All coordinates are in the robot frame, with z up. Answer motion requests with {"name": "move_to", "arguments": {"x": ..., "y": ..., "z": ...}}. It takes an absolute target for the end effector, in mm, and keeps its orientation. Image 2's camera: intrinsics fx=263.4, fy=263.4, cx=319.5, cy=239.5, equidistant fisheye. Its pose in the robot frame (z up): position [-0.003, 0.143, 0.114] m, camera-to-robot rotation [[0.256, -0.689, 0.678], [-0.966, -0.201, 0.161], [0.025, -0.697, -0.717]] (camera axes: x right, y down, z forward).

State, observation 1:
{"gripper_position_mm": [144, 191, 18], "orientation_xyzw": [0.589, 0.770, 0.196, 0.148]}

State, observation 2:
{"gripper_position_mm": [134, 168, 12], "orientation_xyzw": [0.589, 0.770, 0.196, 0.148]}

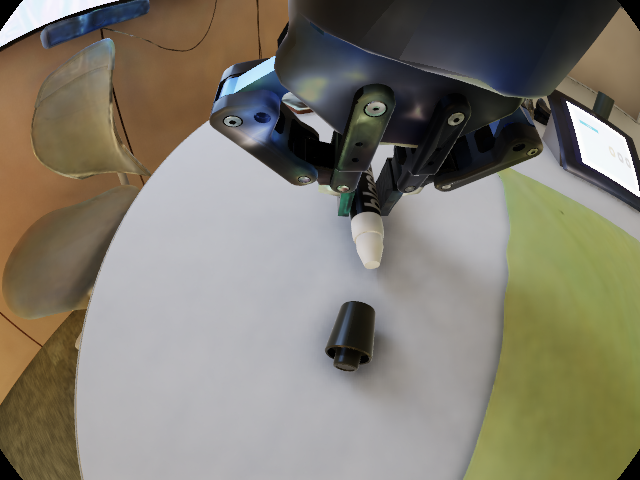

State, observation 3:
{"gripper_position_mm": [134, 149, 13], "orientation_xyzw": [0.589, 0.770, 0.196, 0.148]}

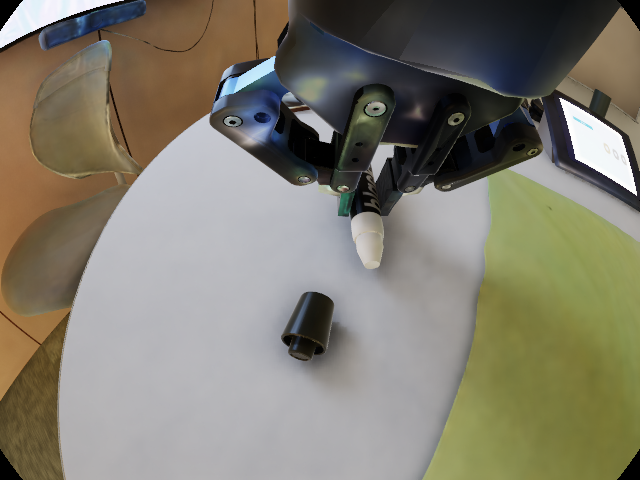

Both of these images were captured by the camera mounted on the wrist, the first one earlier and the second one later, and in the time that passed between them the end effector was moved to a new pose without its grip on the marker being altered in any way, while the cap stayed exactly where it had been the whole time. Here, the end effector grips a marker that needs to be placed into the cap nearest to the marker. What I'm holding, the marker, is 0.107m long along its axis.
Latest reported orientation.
[0.589, 0.770, 0.196, 0.148]
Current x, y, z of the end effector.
[134, 149, 13]
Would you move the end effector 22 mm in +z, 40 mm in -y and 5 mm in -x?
{"name": "move_to", "arguments": {"x": 129, "y": 109, "z": 35}}
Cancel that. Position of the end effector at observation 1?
[144, 191, 18]
